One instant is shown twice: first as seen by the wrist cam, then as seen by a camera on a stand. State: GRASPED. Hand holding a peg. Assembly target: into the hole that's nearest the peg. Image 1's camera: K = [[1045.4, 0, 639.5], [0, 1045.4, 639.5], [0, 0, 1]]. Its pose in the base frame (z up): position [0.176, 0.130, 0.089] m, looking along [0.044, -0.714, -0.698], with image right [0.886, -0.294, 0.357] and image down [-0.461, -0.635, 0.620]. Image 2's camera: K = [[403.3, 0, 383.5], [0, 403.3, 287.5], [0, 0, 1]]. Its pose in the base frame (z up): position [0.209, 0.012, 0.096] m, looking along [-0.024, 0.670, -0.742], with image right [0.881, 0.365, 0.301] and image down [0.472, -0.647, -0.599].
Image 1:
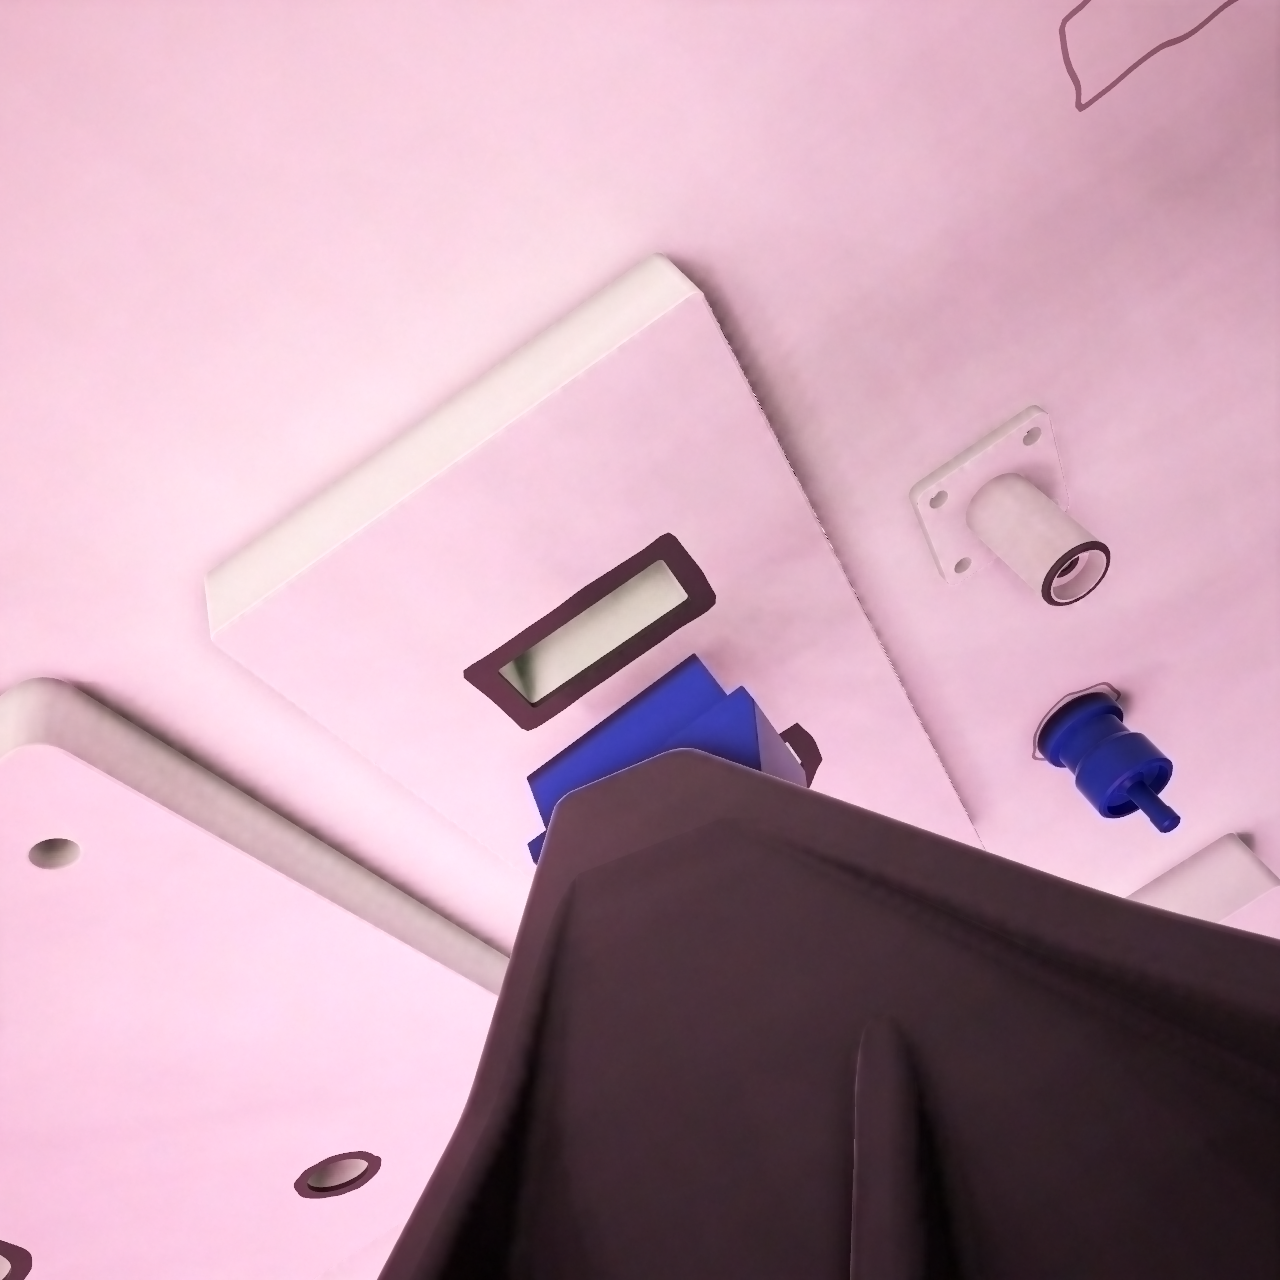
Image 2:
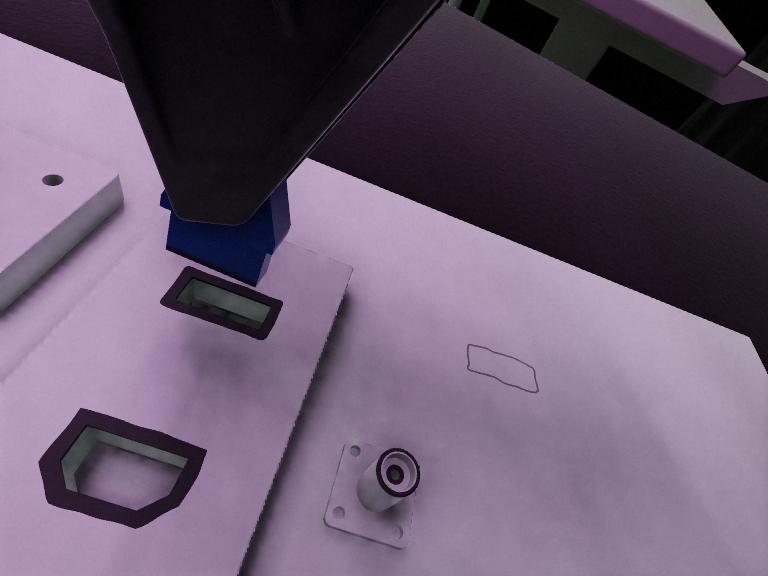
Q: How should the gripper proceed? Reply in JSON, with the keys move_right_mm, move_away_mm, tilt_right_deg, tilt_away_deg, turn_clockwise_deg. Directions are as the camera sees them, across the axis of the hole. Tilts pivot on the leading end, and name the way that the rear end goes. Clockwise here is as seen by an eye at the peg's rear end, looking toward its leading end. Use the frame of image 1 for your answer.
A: {"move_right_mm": 1.7, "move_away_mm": 0.0, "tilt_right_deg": -1, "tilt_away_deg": 15, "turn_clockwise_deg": 0}
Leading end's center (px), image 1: x=628, y=737
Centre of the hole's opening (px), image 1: x=595, y=636
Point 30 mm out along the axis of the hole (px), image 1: x=722, y=873
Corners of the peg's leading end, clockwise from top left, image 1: x=525, y=777, x=694, y=652, x=728, y=699, x=565, y=819
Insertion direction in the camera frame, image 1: [-0.36, -0.62, 0.70]
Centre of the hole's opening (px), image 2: x=225, y=302
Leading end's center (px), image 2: x=218, y=260
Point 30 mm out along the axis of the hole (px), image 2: x=226, y=202
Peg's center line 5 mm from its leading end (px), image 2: x=223, y=241
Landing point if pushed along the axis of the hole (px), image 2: x=218, y=299
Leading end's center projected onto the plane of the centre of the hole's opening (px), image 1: x=580, y=643
